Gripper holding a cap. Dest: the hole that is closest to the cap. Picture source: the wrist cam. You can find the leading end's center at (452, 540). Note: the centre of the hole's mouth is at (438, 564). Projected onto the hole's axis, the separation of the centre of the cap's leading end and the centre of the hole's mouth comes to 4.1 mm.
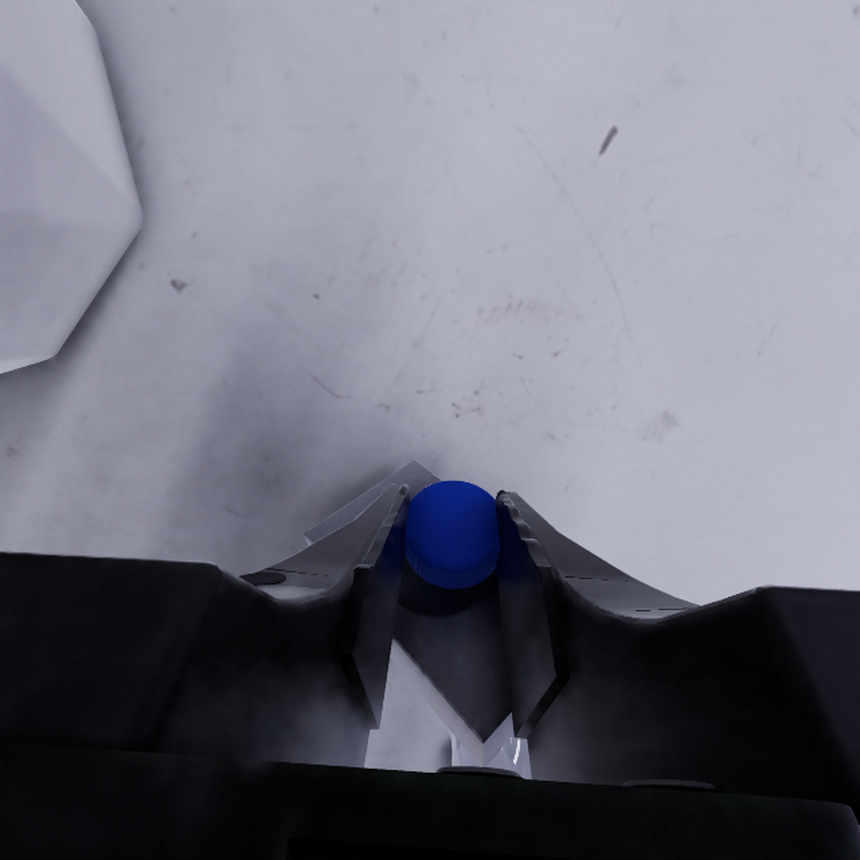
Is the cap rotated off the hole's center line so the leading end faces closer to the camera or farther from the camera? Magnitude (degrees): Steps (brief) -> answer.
If it were straight, the cap would be seen about 35° from end-on
It's seen about 27° from end-on
Its rear end leans 35 - 27 = 8° closer to the camera, so its leading end points farther from the camera
Final answer: 8° farther
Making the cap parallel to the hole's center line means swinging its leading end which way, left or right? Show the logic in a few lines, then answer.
Leading end at (452, 540)
10 mm back along its center line: (453, 525)
If it were straight, that would be at (451, 521)
The difference has a component of 2.0 px right
At about 3.37 px/mm, that's 2.0 / 3.37 = 0.6 mm
Its rear end leans asin(0.6 / 10) = 3° that way, so its leading end points left
Final answer: right
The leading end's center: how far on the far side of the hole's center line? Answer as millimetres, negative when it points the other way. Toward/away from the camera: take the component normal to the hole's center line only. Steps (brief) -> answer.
Leading end at (452, 540), hole at (438, 564)
Gap along the axis ≈ 4.1 mm
Pushed straight in, it lands at (453, 548)
Its miss has a component of 15.0 px farther from the camera
Scale that way ≈ 2.76 px/mm
Offset = 15.0 / 2.76 = 5.4 mm
Final answer: 5.4
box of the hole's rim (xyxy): [384, 521, 492, 616]
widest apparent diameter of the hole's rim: 108 px
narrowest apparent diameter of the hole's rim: 95 px
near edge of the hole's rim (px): (441, 616)
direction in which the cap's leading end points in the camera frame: [0.00, 0.65, 0.76]
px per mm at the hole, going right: 3.2
